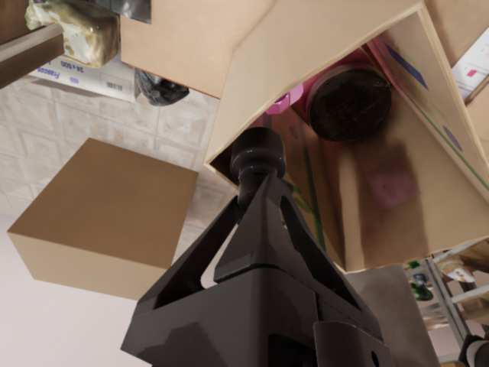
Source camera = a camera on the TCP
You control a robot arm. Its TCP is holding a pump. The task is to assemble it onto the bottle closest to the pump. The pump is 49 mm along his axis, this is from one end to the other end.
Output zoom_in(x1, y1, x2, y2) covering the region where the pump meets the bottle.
zoom_in(150, 40, 350, 240)
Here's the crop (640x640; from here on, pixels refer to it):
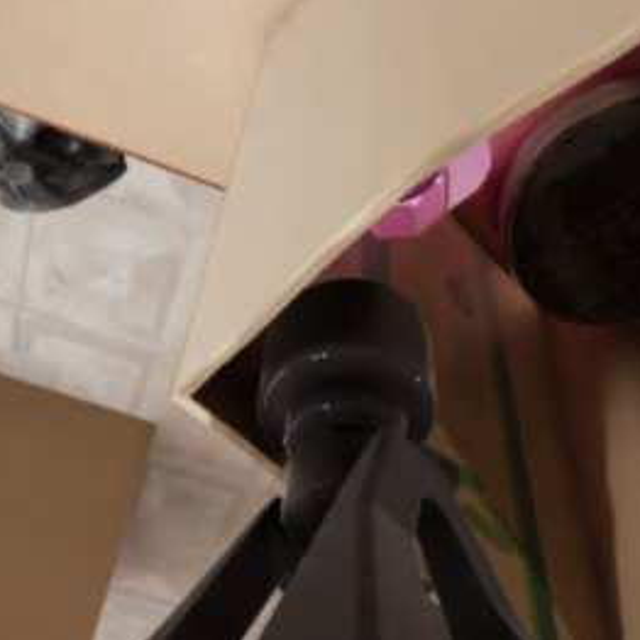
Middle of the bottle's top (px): x=396, y=195
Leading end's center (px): x=348, y=349
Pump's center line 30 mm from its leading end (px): x=344, y=446
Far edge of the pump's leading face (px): x=348, y=410
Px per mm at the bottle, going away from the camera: 3.5
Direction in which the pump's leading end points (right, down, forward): [0.06, -0.71, 0.70]
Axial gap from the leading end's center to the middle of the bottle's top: 65 mm
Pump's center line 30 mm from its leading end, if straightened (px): x=342, y=446
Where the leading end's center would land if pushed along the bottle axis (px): x=358, y=201
